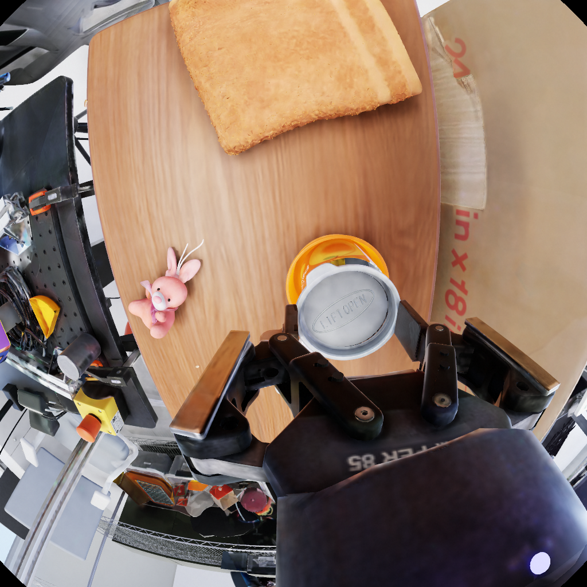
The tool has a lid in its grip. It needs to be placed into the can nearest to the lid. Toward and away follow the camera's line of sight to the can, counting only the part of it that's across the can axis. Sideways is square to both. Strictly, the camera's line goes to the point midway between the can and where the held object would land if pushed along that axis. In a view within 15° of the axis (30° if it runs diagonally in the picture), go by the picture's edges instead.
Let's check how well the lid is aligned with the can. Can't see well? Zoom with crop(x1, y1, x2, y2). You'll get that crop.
crop(250, 200, 420, 370)
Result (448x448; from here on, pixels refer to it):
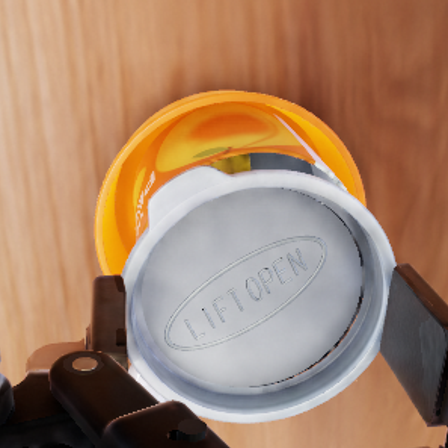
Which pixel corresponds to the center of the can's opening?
(253, 258)
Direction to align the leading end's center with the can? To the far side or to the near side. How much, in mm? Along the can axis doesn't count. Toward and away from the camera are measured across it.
far side, 5.9 mm
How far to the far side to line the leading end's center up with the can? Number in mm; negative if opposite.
+5.9
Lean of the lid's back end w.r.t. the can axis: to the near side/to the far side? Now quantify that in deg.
far side, 0.8°
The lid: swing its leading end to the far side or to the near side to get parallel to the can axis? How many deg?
far side, 0.8°
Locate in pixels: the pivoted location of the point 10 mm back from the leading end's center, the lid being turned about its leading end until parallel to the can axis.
(262, 311)
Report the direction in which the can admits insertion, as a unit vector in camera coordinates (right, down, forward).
[-0.01, -0.40, 0.91]
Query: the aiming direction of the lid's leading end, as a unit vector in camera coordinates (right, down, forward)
[-0.01, -0.42, 0.91]
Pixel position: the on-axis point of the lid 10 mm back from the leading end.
(262, 312)
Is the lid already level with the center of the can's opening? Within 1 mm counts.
no
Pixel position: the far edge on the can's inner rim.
(288, 344)
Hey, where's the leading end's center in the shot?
(254, 291)
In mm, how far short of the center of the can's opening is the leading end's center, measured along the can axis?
27.6 mm
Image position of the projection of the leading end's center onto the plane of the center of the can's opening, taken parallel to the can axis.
(236, 245)
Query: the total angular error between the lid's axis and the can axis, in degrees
0.8°
